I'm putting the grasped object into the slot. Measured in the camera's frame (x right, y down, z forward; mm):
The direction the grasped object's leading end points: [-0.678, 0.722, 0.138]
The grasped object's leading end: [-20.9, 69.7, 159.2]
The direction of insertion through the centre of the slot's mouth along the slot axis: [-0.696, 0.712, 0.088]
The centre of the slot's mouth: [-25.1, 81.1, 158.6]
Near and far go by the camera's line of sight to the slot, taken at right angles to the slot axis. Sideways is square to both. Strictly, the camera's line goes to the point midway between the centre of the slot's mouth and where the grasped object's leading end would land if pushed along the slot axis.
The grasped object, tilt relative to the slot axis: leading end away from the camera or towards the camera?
away

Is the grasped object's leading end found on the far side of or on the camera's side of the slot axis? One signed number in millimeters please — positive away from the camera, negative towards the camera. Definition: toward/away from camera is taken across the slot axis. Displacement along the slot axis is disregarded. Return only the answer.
0.4

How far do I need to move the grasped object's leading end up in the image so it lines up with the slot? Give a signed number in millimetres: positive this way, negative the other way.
-5.2
